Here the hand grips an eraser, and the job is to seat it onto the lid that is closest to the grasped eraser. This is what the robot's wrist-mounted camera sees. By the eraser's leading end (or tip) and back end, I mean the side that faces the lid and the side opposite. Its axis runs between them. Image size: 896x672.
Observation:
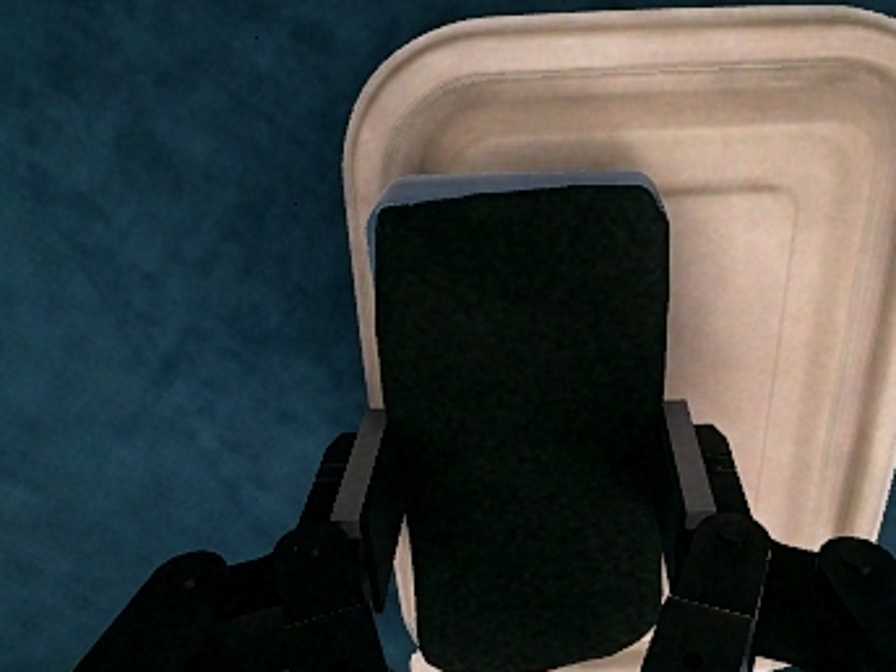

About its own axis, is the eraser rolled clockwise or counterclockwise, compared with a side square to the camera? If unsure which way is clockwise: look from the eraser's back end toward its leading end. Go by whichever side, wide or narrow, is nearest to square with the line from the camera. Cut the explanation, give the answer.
counterclockwise

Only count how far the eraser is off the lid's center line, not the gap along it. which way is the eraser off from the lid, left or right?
left

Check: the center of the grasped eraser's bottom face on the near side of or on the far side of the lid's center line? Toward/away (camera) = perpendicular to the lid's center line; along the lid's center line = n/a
near side

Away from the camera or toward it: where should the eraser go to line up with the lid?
Away from it

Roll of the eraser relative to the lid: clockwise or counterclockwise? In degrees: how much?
1 deg counterclockwise

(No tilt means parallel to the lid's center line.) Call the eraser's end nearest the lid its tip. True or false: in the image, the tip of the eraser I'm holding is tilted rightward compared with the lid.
True
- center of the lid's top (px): x=648, y=430
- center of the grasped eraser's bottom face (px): x=528, y=403
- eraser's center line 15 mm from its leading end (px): x=527, y=444
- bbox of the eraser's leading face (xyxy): [379, 167, 658, 581]
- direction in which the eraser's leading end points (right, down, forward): [0.01, -0.48, 0.88]
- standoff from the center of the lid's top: 1.7 mm
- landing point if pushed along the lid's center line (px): x=528, y=398
